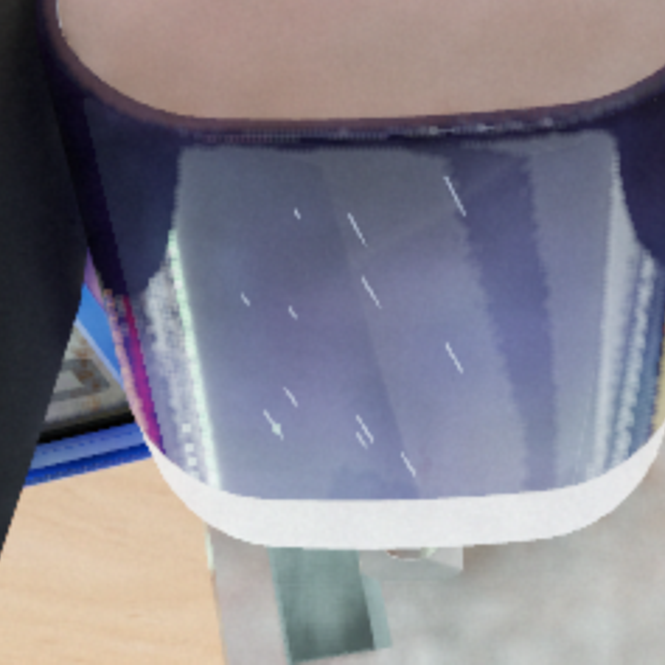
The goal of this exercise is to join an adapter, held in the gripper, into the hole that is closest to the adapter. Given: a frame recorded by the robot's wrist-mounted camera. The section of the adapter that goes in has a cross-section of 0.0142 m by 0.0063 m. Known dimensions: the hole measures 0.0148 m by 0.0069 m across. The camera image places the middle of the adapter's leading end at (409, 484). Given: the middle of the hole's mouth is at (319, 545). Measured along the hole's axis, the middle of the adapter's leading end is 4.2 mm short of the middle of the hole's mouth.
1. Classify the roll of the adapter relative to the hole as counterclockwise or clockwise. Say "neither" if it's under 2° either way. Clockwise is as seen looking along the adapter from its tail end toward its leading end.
Clockwise

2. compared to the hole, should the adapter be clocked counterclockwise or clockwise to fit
counterclockwise

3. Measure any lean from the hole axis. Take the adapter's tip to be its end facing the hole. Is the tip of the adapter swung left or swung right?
It's swung right.

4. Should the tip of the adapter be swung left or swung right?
It should be swung left.

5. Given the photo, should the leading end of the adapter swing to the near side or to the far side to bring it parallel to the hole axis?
Far side

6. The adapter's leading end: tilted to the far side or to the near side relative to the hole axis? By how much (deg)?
10° to the near side

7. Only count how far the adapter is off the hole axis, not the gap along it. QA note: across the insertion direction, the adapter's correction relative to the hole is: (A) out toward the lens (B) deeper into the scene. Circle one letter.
A

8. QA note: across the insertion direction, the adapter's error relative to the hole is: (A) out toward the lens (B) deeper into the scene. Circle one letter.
B

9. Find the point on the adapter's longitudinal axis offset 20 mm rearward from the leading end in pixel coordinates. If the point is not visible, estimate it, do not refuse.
(400, 301)

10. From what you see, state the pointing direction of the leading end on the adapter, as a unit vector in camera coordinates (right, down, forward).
[0.06, 0.65, 0.76]

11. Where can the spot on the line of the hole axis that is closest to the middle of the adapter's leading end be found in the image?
(321, 525)

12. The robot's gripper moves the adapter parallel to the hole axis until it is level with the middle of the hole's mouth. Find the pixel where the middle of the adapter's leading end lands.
(405, 505)
